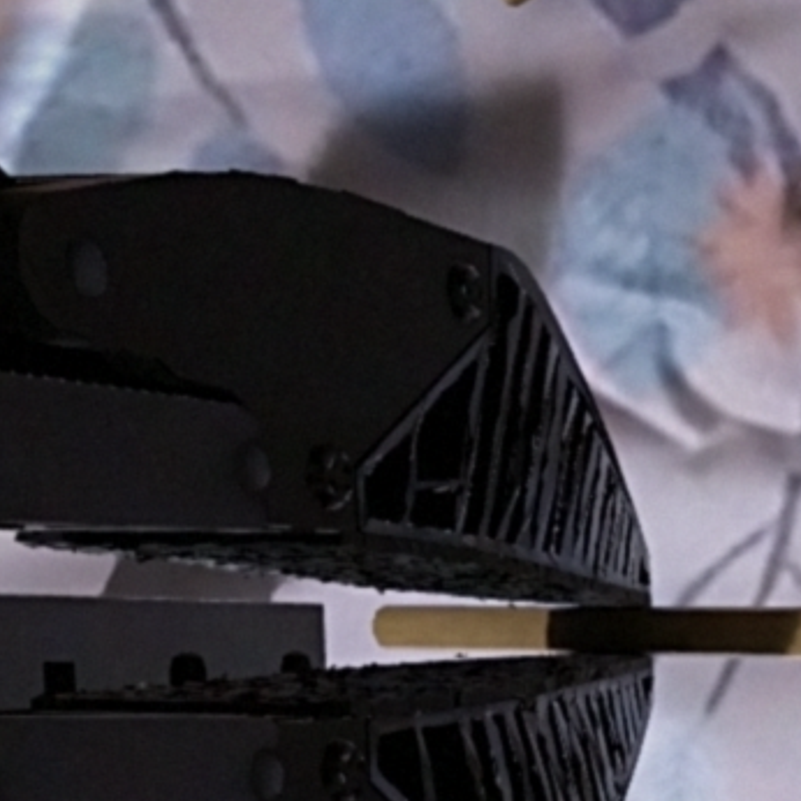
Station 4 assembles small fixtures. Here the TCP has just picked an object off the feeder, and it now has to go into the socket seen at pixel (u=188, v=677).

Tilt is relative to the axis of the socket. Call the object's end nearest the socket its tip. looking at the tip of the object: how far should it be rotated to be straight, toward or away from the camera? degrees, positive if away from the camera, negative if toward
-5°
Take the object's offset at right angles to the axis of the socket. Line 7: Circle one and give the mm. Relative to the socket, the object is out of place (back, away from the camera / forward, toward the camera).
Forward, toward the camera, 6.5 mm
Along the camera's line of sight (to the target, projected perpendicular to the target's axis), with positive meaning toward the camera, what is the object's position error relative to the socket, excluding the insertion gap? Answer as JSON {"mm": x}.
{"mm": 6.5}
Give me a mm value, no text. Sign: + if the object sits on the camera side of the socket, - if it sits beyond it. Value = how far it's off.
6.5
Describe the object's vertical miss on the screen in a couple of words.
Too far up
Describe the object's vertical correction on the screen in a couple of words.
Move it down
